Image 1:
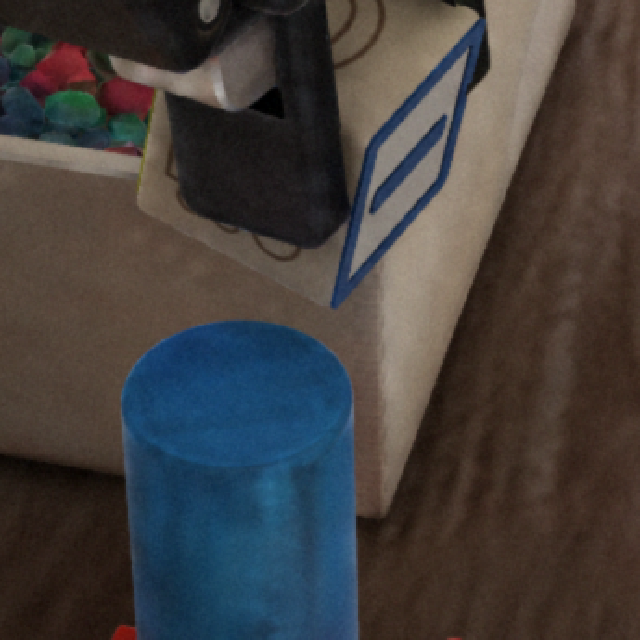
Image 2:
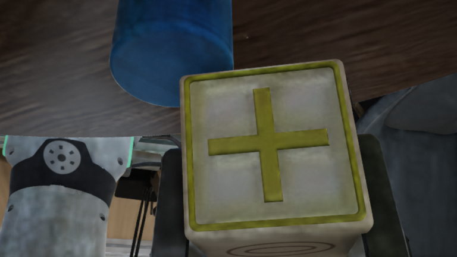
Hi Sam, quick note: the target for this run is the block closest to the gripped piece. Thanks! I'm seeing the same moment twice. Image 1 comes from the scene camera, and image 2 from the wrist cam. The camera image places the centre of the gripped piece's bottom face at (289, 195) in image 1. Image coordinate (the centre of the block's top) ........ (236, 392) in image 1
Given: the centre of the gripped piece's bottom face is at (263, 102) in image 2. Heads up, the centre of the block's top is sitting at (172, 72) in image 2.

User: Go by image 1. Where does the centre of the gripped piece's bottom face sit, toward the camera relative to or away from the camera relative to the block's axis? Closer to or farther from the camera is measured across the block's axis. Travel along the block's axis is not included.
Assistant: Away

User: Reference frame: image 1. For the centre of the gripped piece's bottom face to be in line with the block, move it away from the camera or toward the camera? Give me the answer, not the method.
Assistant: Toward

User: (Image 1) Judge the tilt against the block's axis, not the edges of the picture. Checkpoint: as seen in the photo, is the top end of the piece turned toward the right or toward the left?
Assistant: right

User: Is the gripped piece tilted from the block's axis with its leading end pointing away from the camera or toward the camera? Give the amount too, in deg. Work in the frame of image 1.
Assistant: Away, 5°

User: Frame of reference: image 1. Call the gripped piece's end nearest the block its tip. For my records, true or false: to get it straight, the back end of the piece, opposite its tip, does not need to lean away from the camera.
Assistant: False

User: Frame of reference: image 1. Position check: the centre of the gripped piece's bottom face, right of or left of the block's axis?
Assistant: Right

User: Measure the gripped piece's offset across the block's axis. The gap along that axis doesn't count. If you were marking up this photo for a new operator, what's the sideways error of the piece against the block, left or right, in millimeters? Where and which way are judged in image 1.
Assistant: Right, 8 mm
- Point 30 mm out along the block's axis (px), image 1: (228, 210)
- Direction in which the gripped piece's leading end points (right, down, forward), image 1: [-0.14, 0.69, 0.71]
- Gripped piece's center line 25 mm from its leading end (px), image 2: (272, 223)
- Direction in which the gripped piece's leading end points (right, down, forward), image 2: [-0.03, -0.91, 0.41]
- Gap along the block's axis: 15 mm
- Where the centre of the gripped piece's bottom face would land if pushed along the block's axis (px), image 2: (259, 48)
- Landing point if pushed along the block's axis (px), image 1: (293, 284)
